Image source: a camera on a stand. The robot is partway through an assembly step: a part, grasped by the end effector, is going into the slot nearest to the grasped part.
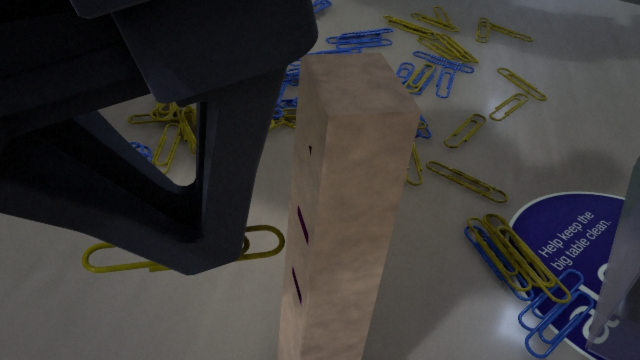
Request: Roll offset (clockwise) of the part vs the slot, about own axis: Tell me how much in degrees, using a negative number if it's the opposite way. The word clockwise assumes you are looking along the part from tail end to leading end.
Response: +4
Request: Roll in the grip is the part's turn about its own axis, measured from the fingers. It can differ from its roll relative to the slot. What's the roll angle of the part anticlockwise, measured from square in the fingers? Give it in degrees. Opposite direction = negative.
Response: -1
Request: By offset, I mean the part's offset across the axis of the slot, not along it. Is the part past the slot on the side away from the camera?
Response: Yes
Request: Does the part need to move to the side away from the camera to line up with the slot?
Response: No
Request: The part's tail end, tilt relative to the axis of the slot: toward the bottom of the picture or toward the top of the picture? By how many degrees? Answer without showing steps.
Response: Down, 1°
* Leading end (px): (284, 238)
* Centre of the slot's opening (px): (302, 224)
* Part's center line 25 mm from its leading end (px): (188, 249)
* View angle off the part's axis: 79°
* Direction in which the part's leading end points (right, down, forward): [0.96, -0.09, 0.26]
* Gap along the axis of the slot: 4.9 mm
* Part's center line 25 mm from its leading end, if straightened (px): (188, 248)
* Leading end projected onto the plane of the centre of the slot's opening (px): (302, 236)
